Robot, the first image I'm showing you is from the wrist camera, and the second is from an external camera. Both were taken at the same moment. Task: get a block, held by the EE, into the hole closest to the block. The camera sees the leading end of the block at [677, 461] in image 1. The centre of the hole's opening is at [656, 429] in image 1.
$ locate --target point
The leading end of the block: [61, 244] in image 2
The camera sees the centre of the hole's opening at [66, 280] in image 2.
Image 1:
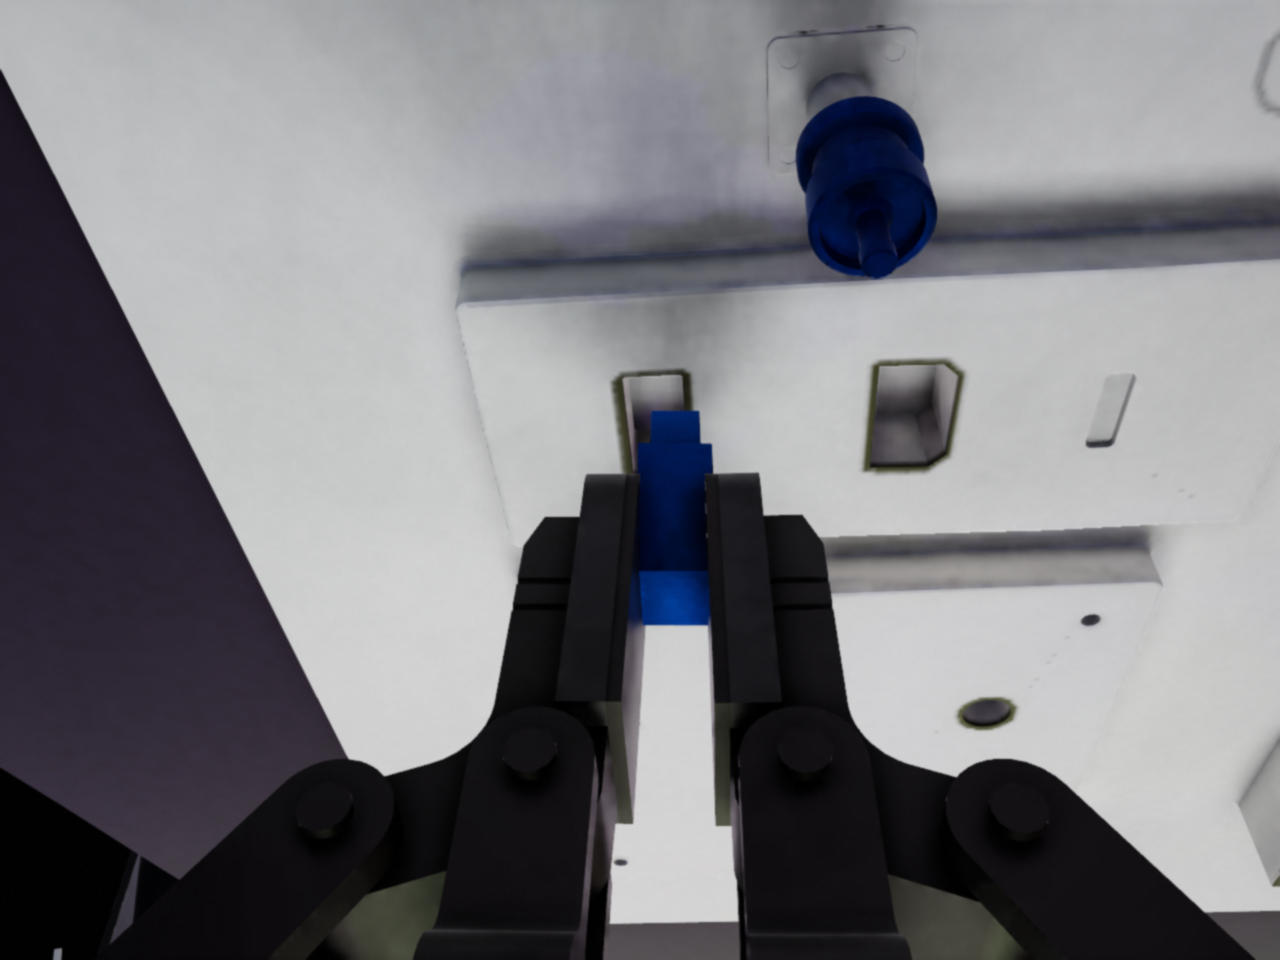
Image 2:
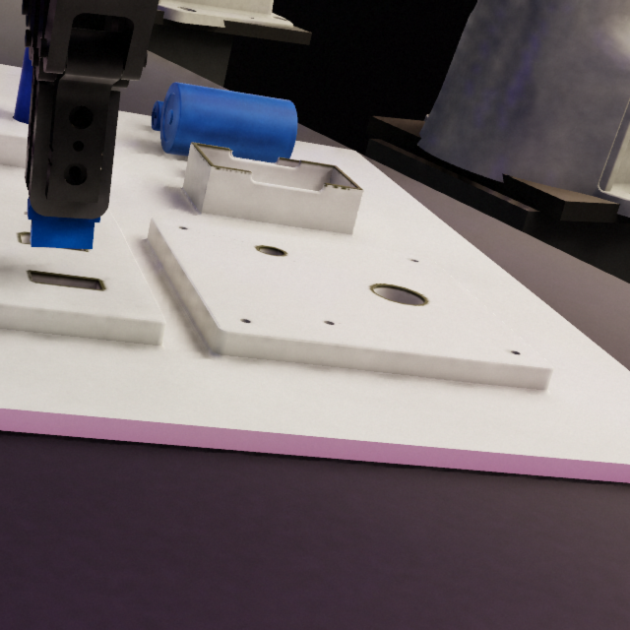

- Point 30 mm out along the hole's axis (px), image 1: [656, 591]
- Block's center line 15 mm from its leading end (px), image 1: [678, 536]
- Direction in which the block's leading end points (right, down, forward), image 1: [0.02, -0.65, 0.76]
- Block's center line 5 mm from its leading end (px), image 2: [62, 228]
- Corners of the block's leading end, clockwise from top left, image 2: [29, 239], [90, 242], [93, 249], [31, 247]
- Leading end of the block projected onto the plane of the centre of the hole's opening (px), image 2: [55, 275]
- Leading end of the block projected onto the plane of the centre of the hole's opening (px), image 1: [677, 414]
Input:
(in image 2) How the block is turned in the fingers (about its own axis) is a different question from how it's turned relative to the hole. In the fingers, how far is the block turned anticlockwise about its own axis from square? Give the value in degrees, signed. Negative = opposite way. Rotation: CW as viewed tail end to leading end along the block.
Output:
0.7
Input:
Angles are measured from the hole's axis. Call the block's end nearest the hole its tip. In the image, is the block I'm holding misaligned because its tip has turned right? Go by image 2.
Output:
Yes
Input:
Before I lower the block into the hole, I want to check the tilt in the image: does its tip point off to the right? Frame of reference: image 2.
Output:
Yes
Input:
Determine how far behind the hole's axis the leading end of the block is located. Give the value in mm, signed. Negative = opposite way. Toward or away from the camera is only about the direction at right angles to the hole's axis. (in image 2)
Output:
2.6
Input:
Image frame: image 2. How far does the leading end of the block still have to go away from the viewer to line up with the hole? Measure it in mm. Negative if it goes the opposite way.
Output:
-2.6
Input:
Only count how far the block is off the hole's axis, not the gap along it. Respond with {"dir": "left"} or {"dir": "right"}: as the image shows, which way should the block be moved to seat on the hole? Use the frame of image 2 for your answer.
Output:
{"dir": "right"}
